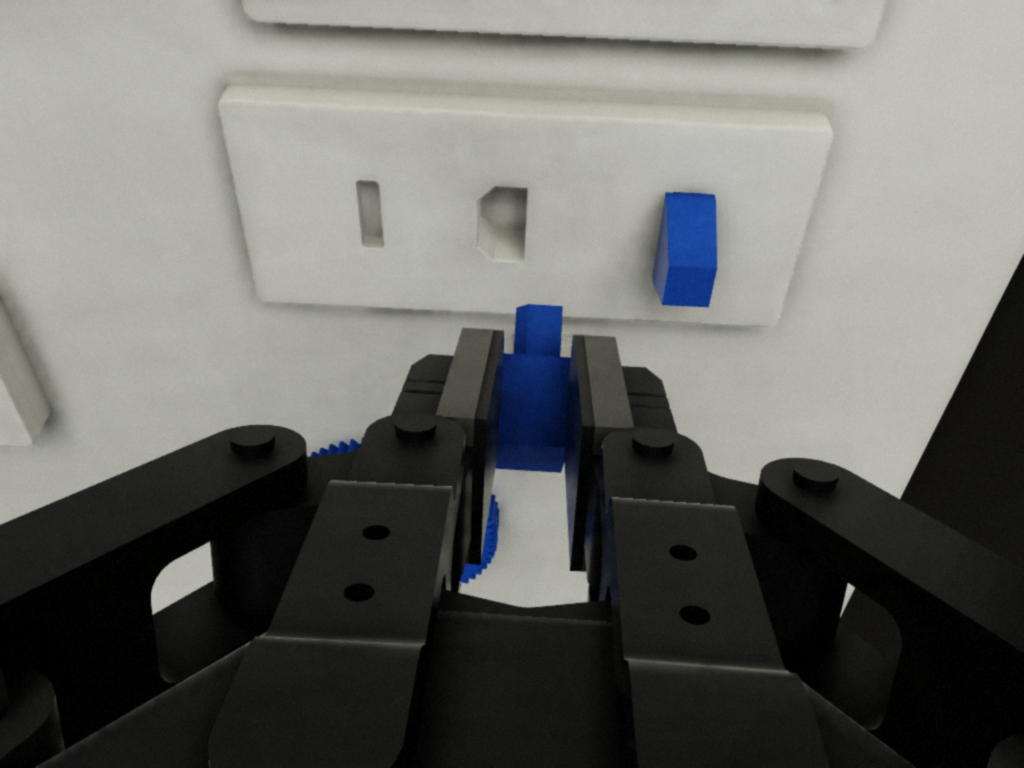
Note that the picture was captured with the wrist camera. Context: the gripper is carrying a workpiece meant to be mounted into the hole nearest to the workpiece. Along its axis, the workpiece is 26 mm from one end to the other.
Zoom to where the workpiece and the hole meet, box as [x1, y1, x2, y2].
[290, 150, 670, 530]
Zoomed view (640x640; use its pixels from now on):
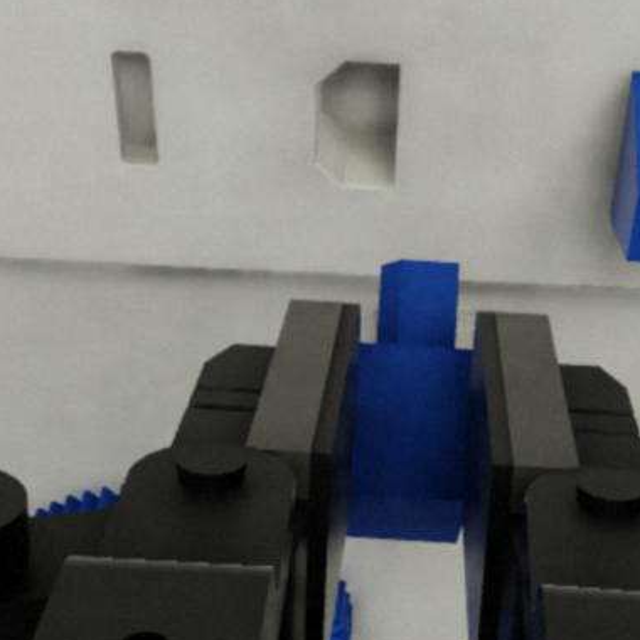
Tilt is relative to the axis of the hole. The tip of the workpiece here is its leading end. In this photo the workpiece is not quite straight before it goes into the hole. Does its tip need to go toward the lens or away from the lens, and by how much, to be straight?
Away from the lens, 28°
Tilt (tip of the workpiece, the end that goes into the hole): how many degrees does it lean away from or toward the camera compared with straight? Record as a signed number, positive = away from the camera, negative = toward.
-28°
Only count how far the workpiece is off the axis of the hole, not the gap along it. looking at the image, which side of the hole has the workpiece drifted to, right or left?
right
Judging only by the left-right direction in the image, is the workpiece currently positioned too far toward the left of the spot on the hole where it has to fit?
No
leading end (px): (417, 288)
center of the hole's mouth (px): (355, 127)
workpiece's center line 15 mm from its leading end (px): (409, 420)
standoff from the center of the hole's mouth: 29.9 mm
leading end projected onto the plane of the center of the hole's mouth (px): (423, 127)
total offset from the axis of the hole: 8.3 mm
